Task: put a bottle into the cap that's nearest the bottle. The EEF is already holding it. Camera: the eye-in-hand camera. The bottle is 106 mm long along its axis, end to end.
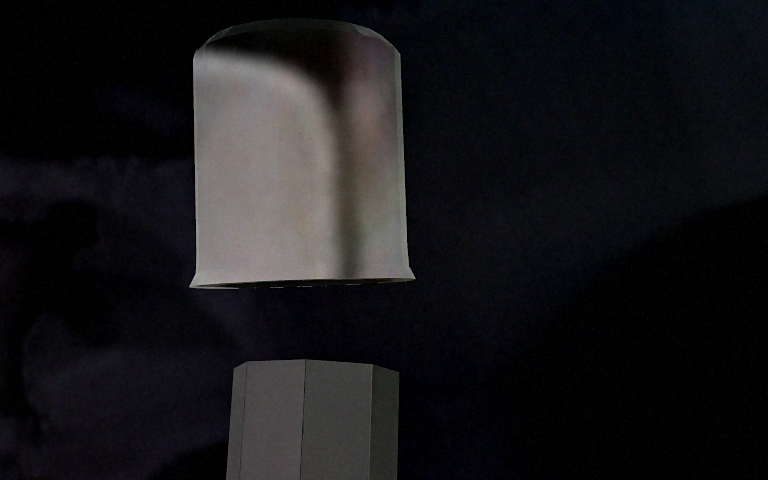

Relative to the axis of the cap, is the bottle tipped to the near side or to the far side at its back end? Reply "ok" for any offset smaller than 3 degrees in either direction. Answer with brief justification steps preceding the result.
Leading end at (316, 369)
10 mm back along its center line: (312, 467)
If it were straight, that would be at (319, 466)
The difference has a component of 3.1 px to the near side
At about 1.65 px/mm, that's 3.1 / 1.65 = 1.9 mm
Its back end leans asin(1.9 / 10) = 11° that way, so its leading end points to the far side
Answer: near side

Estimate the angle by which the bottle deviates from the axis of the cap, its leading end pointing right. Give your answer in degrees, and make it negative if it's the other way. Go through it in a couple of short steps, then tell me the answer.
Leading end at (316, 369)
10 mm back along its center line: (312, 467)
If it were straight, that would be at (319, 466)
The difference has a component of 6.6 px left
At about 9.73 px/mm, that's 6.6 / 9.73 = 0.7 mm
Its back end leans asin(0.7 / 10) = 4° that way, so its leading end points right
Answer: +4
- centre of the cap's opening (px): (304, 283)
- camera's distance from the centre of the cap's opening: 9.4 cm
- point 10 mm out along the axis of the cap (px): (307, 379)
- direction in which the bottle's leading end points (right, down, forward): [0.02, -0.96, 0.27]
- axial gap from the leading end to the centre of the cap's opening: 9.0 mm
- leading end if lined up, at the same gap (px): (307, 370)
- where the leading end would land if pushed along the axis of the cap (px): (313, 283)
